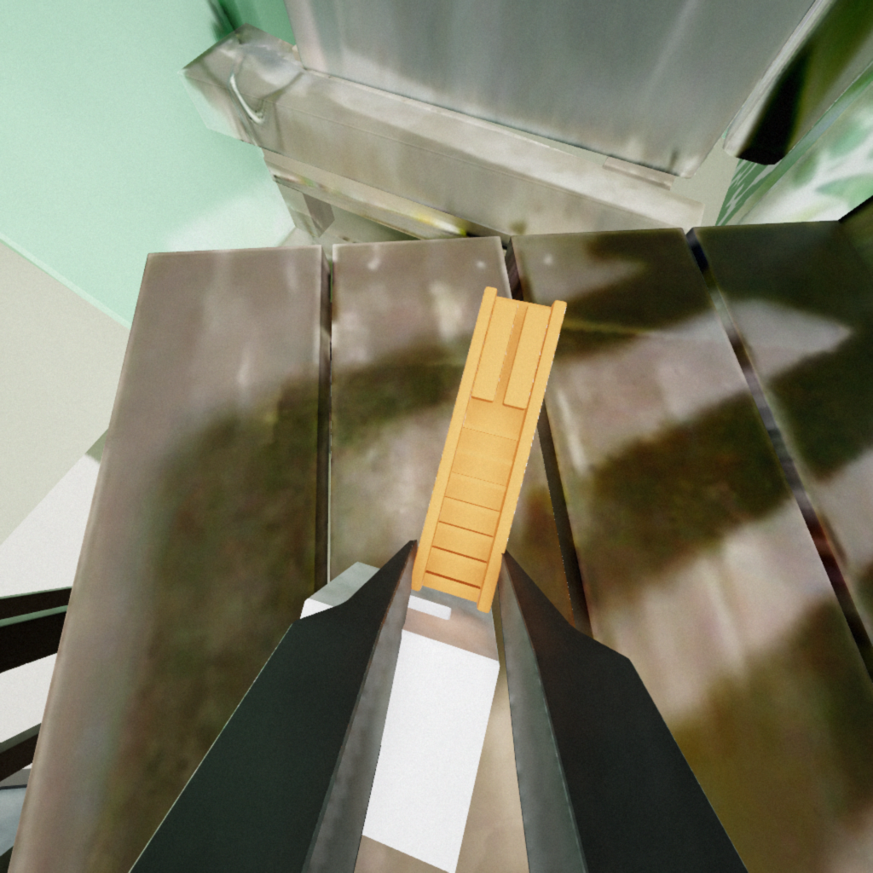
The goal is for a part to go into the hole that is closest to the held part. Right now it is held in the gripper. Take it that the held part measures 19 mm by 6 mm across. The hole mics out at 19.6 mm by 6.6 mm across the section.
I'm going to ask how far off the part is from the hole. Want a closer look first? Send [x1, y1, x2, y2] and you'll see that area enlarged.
[210, 280, 640, 710]
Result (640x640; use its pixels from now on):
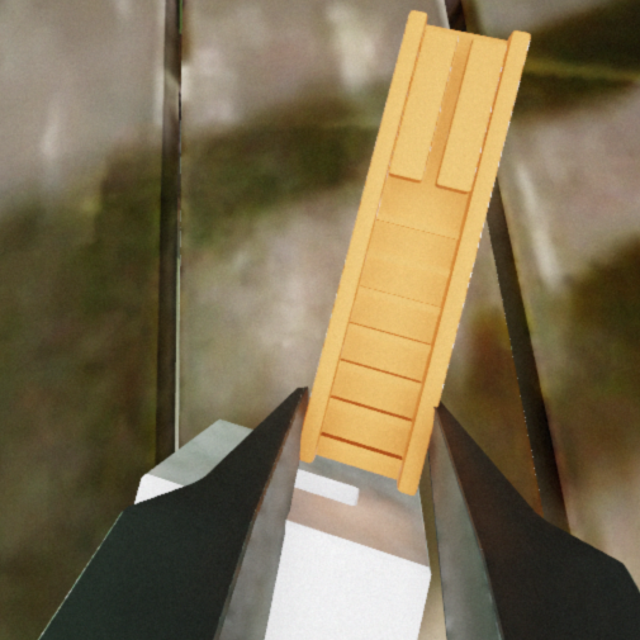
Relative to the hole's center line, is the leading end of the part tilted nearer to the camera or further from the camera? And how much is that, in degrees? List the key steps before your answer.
If it were straight, the part would be seen about 70° from end-on
It's seen about 66° from end-on
Its tail end leans 70 - 66 = 4° nearer to the camera, so its leading end points further from the camera
Final answer: further, 4°
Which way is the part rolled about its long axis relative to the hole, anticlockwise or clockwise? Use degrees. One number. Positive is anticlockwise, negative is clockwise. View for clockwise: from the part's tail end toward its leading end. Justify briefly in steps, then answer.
Across its leading end, its midline runs from (296, 451) to (414, 488)
Matched to the hole, that would run from (297, 451) to (414, 489)
So it's rolled about 2° anticlockwise
Final answer: +2
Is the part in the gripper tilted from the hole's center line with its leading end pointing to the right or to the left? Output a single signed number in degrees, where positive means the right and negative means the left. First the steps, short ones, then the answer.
Leading end at (354, 470)
50 mm back along its center line: (433, 161)
If it were straight, that would be at (427, 165)
The difference has a component of 4.1 px to the right
At about 6.22 px/mm, that's 4.1 / 6.22 = 0.7 mm
Its tail end leans asin(0.7 / 50) = 1° that way, so its leading end points to the left
Final answer: -1
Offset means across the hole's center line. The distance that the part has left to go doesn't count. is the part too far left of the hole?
no
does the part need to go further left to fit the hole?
yes
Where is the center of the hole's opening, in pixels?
(297, 478)
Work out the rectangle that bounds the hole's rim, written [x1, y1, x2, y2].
[233, 452, 359, 507]
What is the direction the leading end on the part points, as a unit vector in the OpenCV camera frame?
[-0.25, 0.97, -0.03]
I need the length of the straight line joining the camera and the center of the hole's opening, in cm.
8.3 cm
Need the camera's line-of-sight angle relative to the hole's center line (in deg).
67°
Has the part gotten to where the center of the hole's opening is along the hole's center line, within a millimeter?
no
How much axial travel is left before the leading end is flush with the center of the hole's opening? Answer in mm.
3.8 mm
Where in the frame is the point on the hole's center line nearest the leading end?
(304, 453)
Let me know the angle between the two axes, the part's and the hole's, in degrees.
4°
